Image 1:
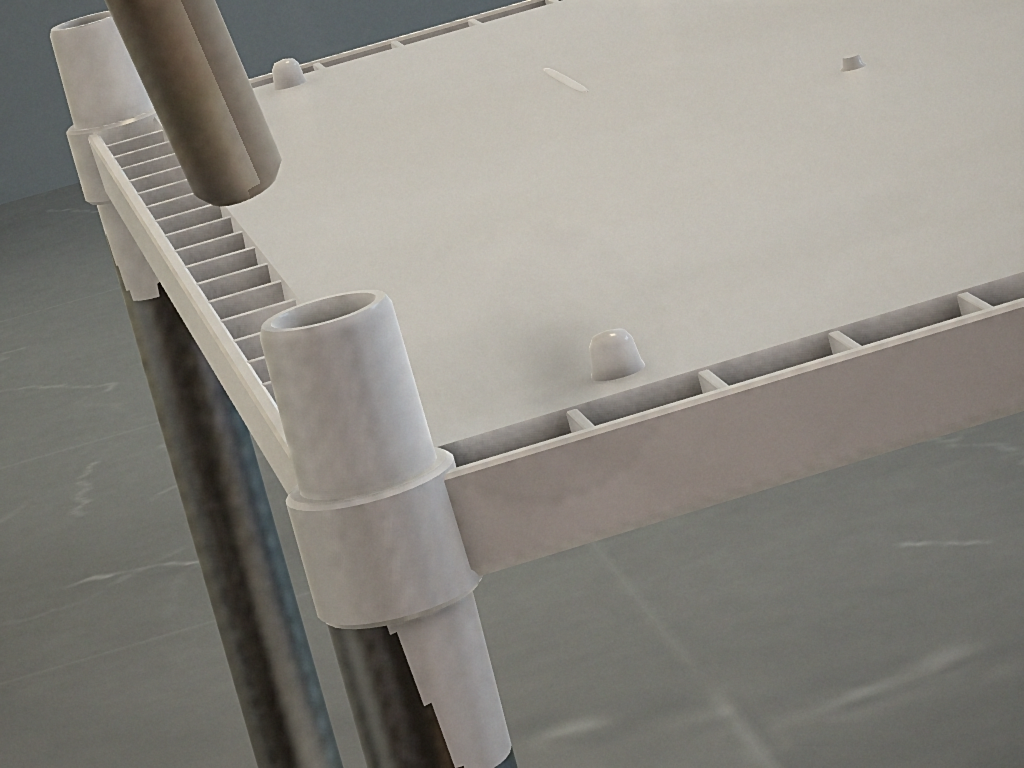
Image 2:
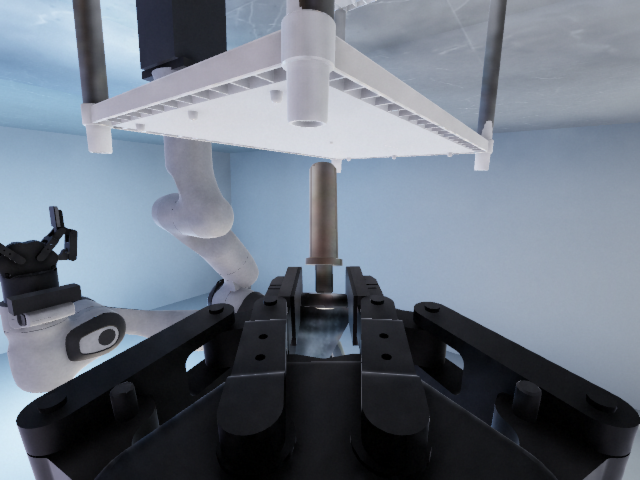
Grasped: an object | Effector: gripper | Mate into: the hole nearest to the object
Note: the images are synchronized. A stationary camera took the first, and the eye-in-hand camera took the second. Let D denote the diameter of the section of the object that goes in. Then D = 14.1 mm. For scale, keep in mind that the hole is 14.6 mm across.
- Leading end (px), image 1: (242, 189)
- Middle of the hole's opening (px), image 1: (323, 310)
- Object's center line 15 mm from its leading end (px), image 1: (205, 100)
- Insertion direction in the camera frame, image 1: [0.25, 0.94, 0.23]
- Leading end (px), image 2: (322, 164)
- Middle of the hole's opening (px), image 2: (307, 123)
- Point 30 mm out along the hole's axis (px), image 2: (306, 185)
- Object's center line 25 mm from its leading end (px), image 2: (321, 213)
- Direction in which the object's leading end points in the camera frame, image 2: [0.02, -1.00, 0.06]
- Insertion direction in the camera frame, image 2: [0.02, -0.99, -0.17]
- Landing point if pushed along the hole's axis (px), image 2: (323, 124)
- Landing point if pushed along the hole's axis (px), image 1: (277, 316)

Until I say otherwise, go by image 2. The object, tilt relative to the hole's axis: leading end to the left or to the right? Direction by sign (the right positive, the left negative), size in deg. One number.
1

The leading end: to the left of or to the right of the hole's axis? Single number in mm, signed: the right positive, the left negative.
8.1

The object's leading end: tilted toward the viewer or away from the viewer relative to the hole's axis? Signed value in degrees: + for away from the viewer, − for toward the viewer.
13

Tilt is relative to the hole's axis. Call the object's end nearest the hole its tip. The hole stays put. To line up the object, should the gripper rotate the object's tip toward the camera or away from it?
Rotate the tip 13° toward the camera.

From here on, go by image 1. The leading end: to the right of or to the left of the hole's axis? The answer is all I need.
Left

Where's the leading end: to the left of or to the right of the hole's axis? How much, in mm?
6.7 mm left
